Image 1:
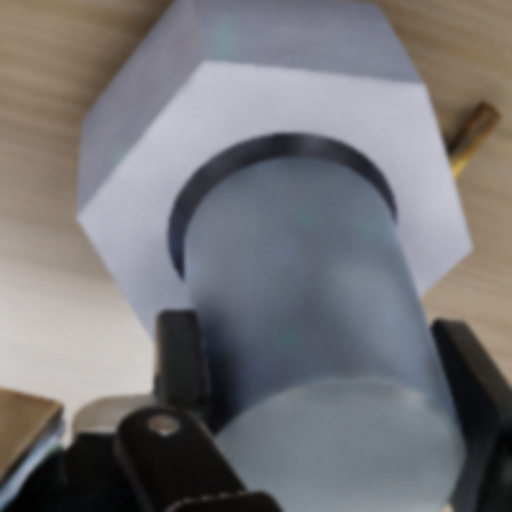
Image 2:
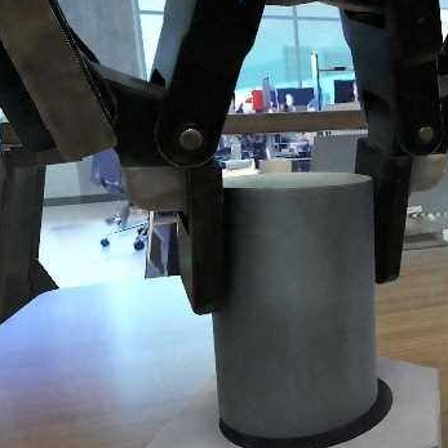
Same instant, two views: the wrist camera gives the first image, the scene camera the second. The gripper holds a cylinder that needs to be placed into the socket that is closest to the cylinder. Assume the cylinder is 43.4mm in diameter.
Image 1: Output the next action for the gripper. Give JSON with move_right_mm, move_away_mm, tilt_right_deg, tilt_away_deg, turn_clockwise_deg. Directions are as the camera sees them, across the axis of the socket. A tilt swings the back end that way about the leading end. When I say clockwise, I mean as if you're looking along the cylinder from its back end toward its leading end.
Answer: {"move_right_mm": -0.6, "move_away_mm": -2.6, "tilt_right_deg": 1, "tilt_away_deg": 1, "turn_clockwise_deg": 0}
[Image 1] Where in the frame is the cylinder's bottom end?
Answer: (290, 247)
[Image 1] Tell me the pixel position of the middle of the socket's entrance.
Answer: (283, 233)
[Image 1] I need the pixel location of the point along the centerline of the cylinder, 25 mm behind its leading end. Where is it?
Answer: (305, 327)
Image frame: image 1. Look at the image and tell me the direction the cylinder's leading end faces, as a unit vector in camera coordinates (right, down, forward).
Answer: [0.03, -0.68, 0.73]
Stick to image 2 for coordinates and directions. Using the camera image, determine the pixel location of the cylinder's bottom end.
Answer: (300, 397)
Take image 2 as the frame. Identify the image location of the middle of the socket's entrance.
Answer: (308, 404)
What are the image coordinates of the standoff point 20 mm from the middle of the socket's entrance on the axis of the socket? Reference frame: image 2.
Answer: (303, 337)
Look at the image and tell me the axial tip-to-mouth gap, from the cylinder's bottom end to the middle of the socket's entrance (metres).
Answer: 0.002
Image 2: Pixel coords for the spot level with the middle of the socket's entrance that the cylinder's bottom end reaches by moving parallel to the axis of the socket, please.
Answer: (301, 402)
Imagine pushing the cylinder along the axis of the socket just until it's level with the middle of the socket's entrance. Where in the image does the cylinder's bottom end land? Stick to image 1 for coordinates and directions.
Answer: (289, 242)
